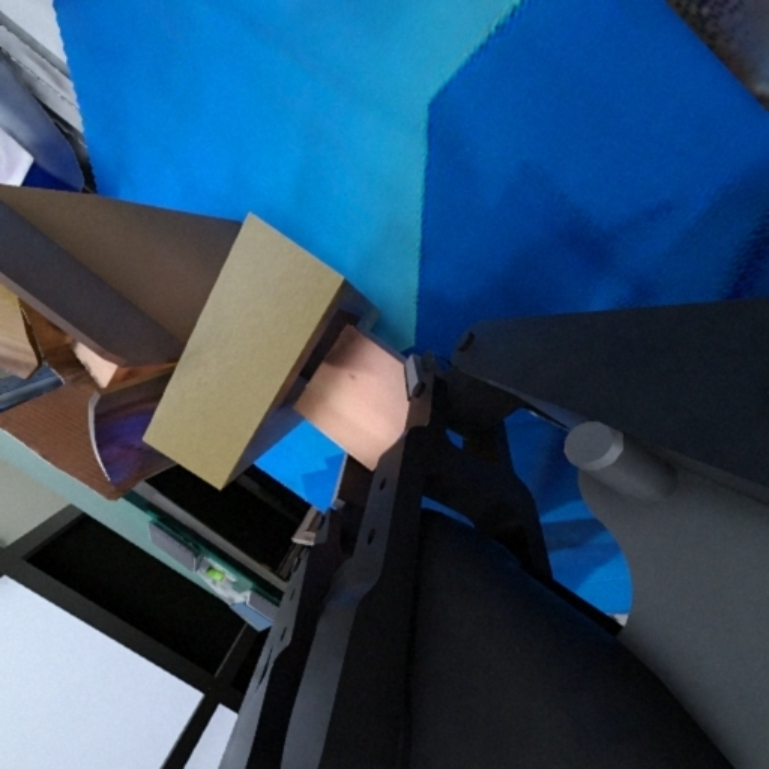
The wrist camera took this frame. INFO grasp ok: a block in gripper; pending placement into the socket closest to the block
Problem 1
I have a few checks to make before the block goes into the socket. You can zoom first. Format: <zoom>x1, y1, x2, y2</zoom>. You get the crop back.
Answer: <zoom>230, 260, 440, 470</zoom>
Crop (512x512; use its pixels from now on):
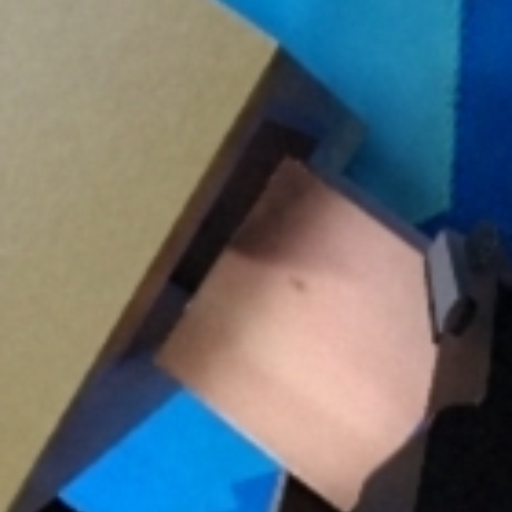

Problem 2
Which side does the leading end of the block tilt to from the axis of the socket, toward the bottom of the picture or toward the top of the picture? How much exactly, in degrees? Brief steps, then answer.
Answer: Leading end at [260, 256]
30 mm back along its center line: [365, 335]
If it were straight, that would be at [369, 330]
The difference has a component of 6.9 px toward the bottom of the picture
At about 4.42 px/mm, that's 6.9 / 4.42 = 1.6 mm
Its tail end leans asin(1.6 / 30) = 3° that way, so its leading end points toward the top of the picture
So: up, 3°

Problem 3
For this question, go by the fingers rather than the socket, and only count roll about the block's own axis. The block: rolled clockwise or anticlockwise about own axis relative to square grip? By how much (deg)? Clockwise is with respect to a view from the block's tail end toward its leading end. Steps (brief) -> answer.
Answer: Across its leading end, its midline runs from [204, 339] to [320, 166]
Square in the fingers, that would run from [212, 335] to [314, 166]
So it's rolled about 10° clockwise
So: clockwise, 10°

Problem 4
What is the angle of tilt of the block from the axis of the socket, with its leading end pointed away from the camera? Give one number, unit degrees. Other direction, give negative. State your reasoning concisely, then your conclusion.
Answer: If it were straight, the block would be seen about 81° from end-on
It's seen about 75° from end-on
Its tail end leans 81 - 75 = 6° nearer to the camera, so its leading end points further from the camera
So: 6

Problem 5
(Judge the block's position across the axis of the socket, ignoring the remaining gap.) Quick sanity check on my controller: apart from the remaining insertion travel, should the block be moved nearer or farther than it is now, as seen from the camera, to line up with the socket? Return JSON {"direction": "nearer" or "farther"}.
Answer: {"direction": "nearer"}

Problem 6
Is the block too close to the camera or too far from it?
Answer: Too far

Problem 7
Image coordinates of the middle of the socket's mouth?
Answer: [233, 236]

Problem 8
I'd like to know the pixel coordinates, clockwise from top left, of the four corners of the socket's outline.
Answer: [264, 117], [320, 139], [214, 310], [113, 369]

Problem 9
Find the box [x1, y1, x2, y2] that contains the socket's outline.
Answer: [113, 117, 320, 369]

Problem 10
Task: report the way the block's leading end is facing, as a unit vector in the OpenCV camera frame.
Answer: [-0.80, -0.60, 0.06]

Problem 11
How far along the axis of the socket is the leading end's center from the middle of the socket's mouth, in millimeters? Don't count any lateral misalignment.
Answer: 5.1 mm

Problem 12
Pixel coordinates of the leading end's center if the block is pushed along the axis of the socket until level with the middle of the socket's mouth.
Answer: [241, 243]

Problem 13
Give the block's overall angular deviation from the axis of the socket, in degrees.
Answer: 6°
